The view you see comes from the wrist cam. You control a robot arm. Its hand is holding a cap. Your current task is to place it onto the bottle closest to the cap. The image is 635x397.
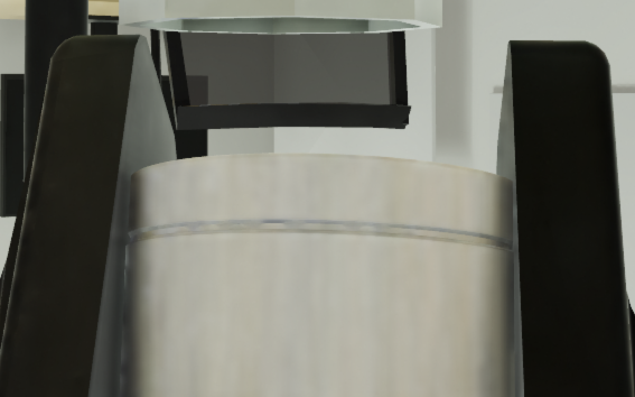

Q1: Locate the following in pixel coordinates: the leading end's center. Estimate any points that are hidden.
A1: [325, 185]

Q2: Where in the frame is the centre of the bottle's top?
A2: [280, 26]

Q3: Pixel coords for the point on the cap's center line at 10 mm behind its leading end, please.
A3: [322, 320]

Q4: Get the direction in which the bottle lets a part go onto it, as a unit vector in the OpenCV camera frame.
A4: [0.00, -1.00, 0.04]

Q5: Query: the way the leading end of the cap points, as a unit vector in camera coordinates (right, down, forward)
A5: [0.03, -0.96, 0.27]

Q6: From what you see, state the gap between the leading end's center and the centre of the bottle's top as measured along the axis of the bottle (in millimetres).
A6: 12.1

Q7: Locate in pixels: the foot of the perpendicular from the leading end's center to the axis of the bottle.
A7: [280, 185]

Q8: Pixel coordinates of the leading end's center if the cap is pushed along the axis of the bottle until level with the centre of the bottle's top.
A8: [325, 26]

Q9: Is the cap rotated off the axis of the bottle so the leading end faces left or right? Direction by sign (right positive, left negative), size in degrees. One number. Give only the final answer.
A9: 1

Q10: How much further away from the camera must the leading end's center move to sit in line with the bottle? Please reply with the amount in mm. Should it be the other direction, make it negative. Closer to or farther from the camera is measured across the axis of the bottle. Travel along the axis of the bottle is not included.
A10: 0.5

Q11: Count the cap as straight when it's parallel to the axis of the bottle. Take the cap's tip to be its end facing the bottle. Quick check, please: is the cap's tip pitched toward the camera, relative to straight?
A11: No

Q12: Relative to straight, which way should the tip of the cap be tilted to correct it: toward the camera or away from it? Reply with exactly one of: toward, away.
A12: toward

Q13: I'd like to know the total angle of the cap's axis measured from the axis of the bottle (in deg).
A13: 13
